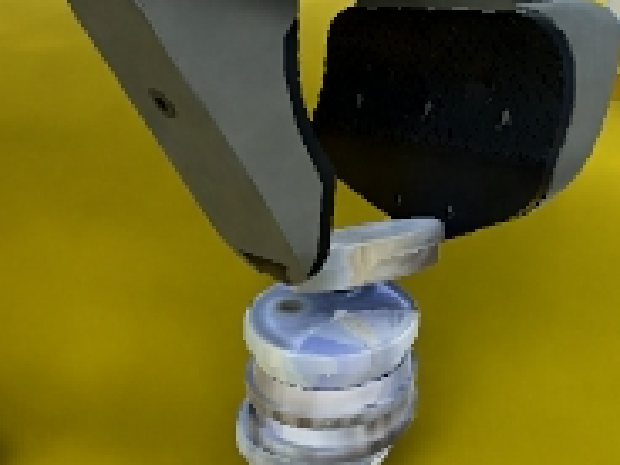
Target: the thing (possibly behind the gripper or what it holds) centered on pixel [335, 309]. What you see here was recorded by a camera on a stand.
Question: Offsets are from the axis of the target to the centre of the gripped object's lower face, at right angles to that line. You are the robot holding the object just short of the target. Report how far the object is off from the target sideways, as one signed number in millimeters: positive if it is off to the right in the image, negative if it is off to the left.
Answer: +4 mm
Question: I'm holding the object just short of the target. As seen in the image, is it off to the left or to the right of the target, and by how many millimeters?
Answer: To the right, 4 mm
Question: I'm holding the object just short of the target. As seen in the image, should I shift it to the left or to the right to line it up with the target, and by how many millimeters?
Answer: To the left, 4 mm
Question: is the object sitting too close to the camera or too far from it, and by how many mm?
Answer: too far from the camera, 3 mm
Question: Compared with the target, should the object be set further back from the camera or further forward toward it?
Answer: Further forward
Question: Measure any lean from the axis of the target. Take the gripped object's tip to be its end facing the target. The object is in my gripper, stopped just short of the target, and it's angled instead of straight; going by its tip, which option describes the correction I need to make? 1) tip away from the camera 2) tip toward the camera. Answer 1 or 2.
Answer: 1
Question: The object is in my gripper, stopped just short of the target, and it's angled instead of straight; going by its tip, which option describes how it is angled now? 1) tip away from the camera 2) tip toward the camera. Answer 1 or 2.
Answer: 2
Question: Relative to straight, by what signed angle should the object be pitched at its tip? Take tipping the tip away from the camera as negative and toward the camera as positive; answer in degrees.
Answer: -21°
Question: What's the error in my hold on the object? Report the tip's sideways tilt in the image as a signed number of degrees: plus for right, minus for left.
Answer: 13°
